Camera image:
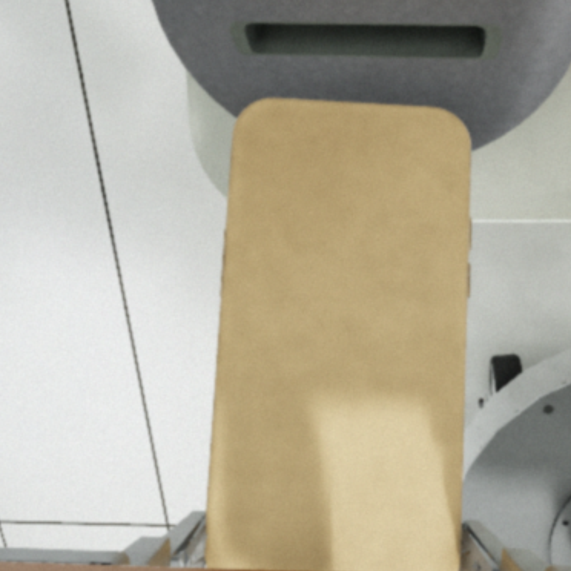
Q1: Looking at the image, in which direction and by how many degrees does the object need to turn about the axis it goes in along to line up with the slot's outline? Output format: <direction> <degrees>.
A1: counterclockwise 8

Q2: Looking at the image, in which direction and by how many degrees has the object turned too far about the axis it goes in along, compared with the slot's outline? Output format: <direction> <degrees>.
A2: clockwise 8

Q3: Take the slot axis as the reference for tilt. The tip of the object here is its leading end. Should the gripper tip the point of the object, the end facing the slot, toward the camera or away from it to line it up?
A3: Away from it

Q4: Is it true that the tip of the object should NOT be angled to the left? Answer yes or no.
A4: yes

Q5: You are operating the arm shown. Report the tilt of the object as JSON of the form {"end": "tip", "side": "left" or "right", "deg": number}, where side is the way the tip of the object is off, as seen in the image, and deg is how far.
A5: {"end": "tip", "side": "left", "deg": 5}

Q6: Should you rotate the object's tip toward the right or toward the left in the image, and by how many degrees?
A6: Toward the right, 5°

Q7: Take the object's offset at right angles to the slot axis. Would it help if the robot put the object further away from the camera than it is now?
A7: No

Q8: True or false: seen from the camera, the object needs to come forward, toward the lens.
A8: True
